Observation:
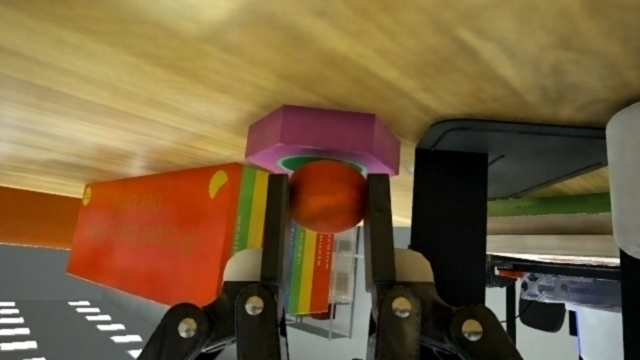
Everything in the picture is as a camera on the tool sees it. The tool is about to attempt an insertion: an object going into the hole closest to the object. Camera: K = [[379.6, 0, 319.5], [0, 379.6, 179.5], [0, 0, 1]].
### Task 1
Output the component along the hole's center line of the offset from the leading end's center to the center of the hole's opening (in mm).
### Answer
11.1
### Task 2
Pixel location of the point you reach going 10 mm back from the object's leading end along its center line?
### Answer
(326, 206)
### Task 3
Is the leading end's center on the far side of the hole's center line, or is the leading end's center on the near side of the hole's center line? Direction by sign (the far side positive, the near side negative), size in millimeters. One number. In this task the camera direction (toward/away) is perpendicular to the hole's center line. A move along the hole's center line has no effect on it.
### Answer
-19.5
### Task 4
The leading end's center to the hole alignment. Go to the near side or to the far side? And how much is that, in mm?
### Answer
19.5 mm to the far side
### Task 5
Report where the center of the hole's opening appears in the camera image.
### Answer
(322, 167)
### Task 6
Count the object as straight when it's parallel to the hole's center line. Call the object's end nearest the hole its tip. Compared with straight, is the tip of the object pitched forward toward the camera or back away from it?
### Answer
The tip is pitched back away from the camera.
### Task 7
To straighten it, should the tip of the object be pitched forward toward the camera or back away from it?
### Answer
The tip should be pitched forward toward the camera.
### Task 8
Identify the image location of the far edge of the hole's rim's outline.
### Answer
(321, 176)
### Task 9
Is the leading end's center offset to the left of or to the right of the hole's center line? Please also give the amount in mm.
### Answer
3.0 mm right
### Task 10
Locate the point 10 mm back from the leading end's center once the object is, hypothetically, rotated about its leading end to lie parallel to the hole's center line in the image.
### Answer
(325, 211)
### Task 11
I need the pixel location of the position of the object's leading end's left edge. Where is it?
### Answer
(288, 182)
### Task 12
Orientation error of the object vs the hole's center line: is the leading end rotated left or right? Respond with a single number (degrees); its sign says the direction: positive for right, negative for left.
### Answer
-2
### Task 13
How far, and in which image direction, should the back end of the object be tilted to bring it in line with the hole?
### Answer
2° to the left
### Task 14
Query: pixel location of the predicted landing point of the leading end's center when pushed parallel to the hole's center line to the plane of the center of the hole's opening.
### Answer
(330, 157)
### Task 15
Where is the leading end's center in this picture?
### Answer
(327, 185)
